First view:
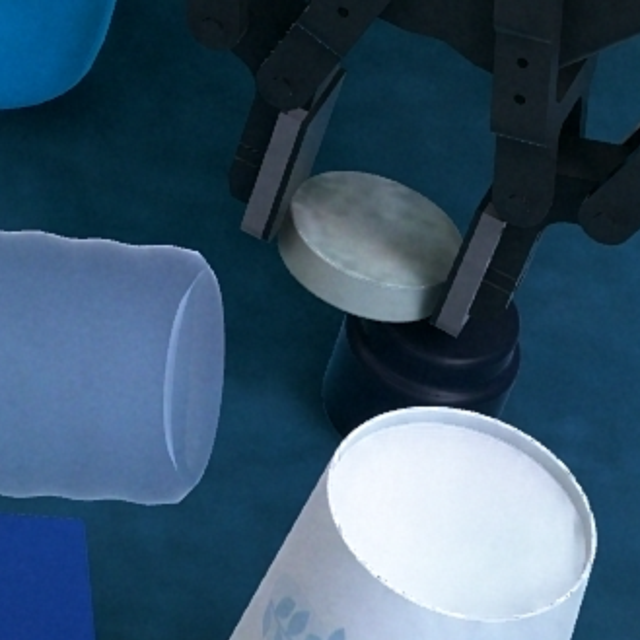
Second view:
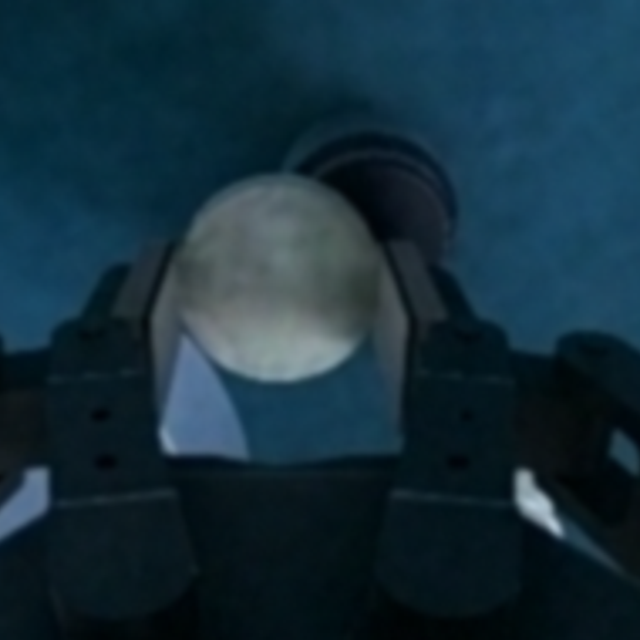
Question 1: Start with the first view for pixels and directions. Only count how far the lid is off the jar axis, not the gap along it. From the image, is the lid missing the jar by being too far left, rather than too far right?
Yes
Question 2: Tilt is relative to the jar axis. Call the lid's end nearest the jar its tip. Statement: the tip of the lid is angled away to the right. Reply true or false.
false
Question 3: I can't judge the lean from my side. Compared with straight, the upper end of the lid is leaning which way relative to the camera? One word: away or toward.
away
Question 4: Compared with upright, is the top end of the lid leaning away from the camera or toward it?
away
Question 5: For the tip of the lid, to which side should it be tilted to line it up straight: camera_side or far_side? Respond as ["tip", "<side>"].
["tip", "far_side"]
